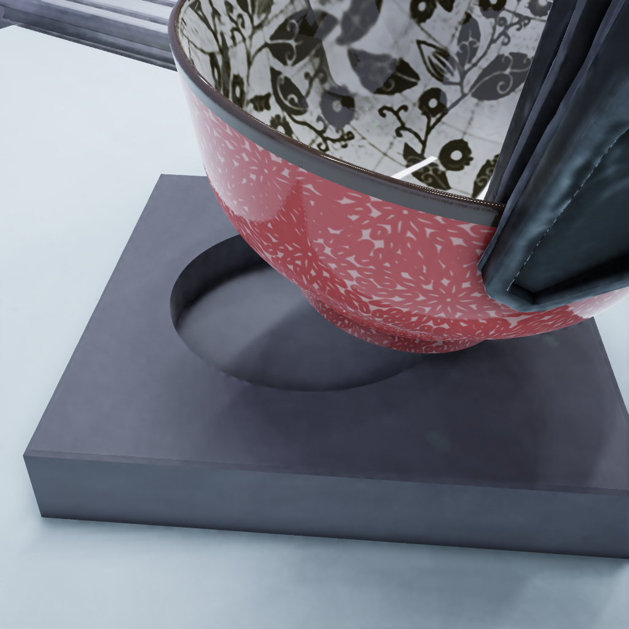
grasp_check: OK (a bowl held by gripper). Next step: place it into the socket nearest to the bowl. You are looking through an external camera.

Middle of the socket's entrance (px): (310, 295)
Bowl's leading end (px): (400, 282)
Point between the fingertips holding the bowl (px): (478, 244)
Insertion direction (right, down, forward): [-0.02, 0.79, 0.61]
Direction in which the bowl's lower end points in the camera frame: [-0.15, 0.76, 0.63]
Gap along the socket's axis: 10.6 mm
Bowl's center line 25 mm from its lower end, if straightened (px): (409, 192)
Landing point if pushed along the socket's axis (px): (396, 315)
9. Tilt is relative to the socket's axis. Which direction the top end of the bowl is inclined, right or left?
It is inclined to the right.
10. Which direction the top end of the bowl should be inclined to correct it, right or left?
It should be inclined to the left.
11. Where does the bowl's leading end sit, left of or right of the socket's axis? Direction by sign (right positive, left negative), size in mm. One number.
22.7
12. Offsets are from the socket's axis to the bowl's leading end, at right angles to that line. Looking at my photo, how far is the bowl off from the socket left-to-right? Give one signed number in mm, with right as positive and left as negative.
+22.7 mm
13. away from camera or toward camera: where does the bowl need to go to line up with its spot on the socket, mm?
away from camera, 6.4 mm
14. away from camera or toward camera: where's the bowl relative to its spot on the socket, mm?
toward camera, 6.4 mm
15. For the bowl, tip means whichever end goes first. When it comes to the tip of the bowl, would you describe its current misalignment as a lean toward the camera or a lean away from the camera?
Away
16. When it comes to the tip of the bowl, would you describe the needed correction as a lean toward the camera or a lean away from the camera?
Toward
